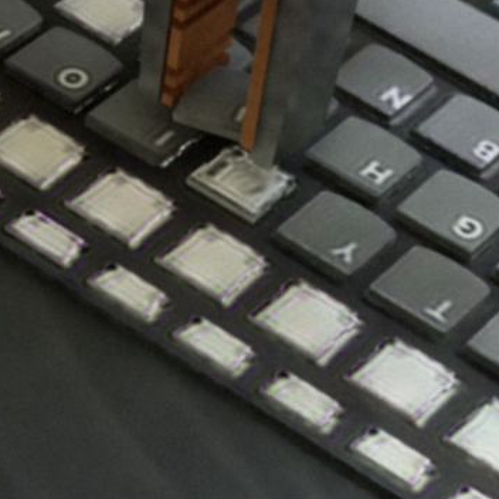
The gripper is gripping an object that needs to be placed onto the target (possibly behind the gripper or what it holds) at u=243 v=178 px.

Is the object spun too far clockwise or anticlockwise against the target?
anticlockwise
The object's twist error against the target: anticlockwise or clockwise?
The twist error is anticlockwise.
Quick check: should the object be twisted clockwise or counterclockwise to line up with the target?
clockwise
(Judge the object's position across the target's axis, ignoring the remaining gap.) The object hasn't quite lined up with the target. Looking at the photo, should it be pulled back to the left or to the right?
It should be pulled back to the right.
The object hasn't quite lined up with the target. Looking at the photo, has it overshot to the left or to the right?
It has overshot to the left.
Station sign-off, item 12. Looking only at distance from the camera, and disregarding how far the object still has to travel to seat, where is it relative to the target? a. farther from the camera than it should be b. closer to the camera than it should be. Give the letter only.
a
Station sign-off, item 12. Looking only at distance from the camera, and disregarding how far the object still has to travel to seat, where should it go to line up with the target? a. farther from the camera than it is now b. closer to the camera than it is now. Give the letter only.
b
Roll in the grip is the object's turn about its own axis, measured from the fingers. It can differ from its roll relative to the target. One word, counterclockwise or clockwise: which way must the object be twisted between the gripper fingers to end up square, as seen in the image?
clockwise
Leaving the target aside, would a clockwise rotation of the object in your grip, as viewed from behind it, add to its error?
No
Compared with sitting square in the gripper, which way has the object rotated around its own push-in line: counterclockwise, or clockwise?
It has rotated counterclockwise, by 18 degrees.
